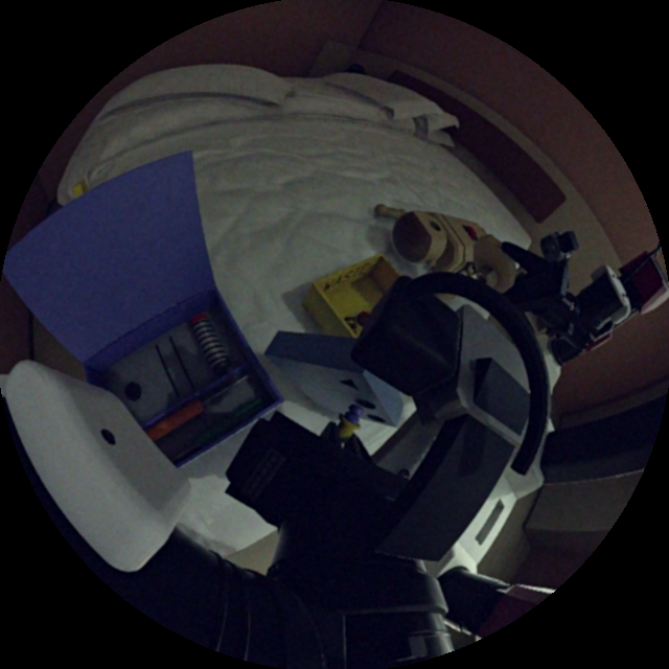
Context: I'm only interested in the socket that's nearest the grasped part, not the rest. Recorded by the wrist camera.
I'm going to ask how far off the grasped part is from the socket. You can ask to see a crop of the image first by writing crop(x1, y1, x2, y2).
crop(310, 370, 420, 480)
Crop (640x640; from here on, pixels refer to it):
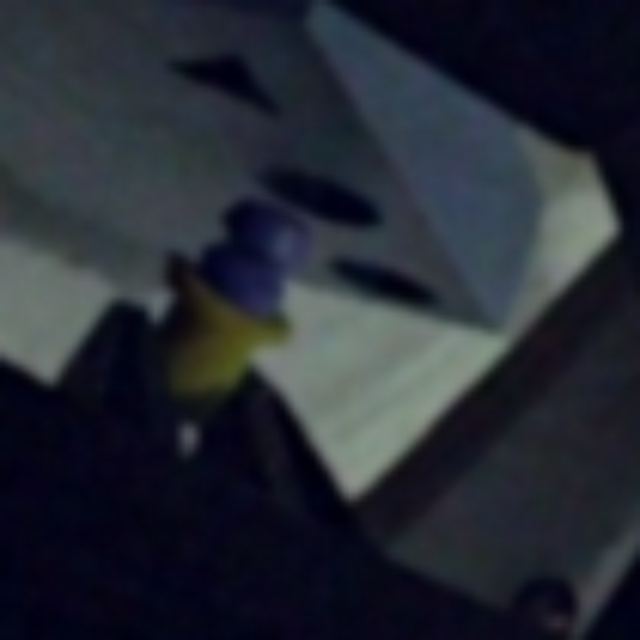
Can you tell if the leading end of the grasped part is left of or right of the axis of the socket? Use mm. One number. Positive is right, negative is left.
-4.1
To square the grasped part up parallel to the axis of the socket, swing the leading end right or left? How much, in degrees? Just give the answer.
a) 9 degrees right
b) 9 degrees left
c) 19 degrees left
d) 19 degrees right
b
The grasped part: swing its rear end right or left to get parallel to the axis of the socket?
Right
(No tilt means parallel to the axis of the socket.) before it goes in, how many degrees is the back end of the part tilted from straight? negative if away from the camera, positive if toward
-24°
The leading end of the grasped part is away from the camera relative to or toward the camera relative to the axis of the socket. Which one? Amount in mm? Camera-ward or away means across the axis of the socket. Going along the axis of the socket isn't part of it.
Can't tell exactly from this view: somewhere between 11.0 mm toward and 3.0 mm away. A closer look or another angle would help.
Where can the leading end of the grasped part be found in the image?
(279,213)
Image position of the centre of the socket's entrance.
(317,198)
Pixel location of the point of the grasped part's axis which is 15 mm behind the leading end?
(225,303)
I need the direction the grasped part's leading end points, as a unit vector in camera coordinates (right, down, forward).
[0.49, -0.87, 0.06]
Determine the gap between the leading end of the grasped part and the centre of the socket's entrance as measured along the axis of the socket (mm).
6.2
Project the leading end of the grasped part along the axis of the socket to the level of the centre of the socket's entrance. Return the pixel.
(295,174)
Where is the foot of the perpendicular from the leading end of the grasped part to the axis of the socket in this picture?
(301,237)
